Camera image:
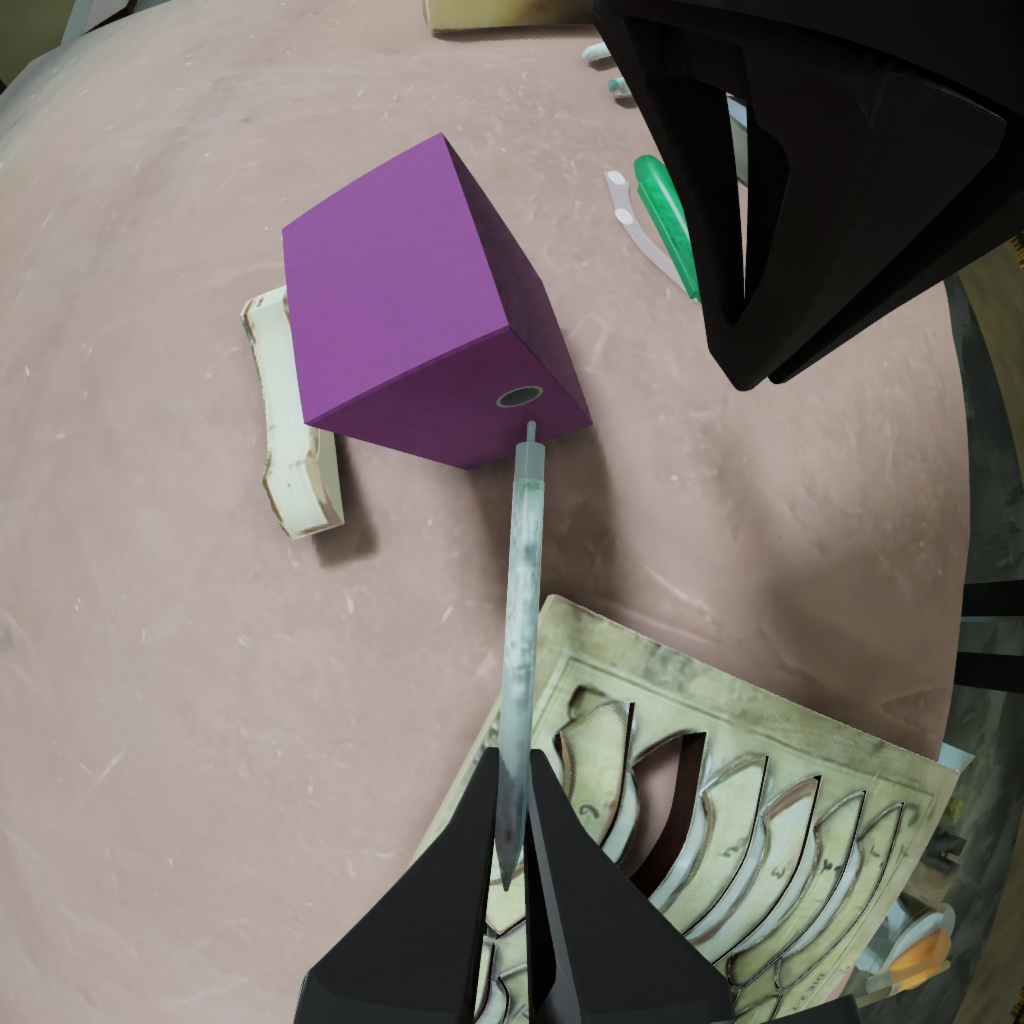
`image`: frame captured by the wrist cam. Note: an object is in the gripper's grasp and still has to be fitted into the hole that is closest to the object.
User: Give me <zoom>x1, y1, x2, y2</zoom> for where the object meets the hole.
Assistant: <zoom>430, 330, 630, 530</zoom>
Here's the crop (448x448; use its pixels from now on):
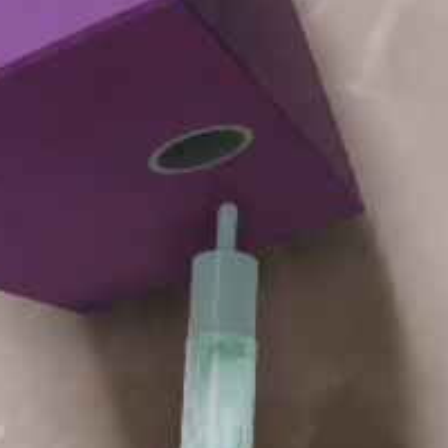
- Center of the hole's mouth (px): (200, 150)
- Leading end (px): (227, 203)
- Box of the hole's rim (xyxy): [156, 129, 244, 169]
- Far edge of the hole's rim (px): (205, 164)
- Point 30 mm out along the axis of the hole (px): (281, 416)
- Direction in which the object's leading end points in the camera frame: [0.05, -0.97, 0.23]
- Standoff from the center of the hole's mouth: 4 mm
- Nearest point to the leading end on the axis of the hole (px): (211, 184)
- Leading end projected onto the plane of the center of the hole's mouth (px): (217, 171)
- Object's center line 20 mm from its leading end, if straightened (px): (278, 370)

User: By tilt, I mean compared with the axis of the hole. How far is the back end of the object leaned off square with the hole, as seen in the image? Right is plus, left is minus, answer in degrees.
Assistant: -18°

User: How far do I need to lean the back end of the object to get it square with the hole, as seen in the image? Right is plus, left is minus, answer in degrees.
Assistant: 18°

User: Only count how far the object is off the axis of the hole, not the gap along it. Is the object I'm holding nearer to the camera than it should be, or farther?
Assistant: It's farther than it should be.

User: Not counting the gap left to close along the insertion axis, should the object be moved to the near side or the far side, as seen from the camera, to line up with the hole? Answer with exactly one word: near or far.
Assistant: near

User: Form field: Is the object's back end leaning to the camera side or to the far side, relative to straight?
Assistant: The back end leans 8° to the camera side.

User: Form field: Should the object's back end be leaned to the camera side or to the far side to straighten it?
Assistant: The back end should be leaned 8° to the far side.
